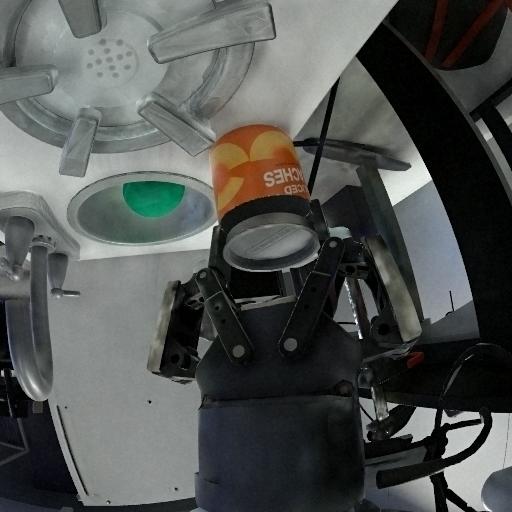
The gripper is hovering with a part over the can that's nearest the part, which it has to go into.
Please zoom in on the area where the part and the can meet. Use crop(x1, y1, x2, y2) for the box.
crop(150, 110, 330, 290)
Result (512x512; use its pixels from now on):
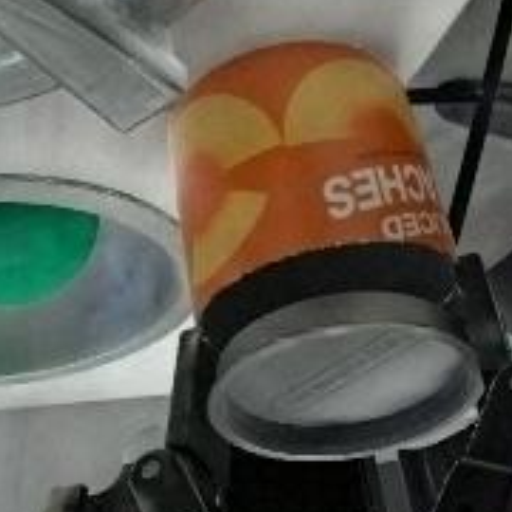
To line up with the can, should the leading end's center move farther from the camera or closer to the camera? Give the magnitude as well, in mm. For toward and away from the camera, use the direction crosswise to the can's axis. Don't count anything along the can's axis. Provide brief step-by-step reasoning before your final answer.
Leading end at (343, 367), can at (330, 305)
Gap along the axis ≈ 13.8 mm
Pushed straight in, it lands at (331, 315)
Its miss has a component of 9.2 px farther from the camera
Scale that way ≈ 1.53 px/mm
Offset = 9.2 / 1.53 = 6.0 mm
So: Closer, 6.0 mm
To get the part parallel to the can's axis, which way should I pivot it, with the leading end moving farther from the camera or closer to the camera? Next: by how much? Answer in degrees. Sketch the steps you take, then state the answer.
If it were straight, the part would be seen about 73° from end-on
It's seen about 60° from end-on
Its rear end leans 73 - 60 = 13° closer to the camera, so its leading end points farther from the camera
So: Closer, 13 degrees
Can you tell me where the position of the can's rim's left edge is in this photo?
(203, 334)
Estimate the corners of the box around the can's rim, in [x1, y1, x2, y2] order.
[201, 241, 457, 353]
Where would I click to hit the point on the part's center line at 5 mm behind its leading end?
(346, 385)
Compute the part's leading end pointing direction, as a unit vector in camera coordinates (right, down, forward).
[-0.11, -0.89, 0.45]
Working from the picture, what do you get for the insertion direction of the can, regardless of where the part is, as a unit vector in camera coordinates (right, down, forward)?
[-0.19, -0.95, 0.24]
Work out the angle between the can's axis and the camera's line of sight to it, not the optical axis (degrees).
68 degrees
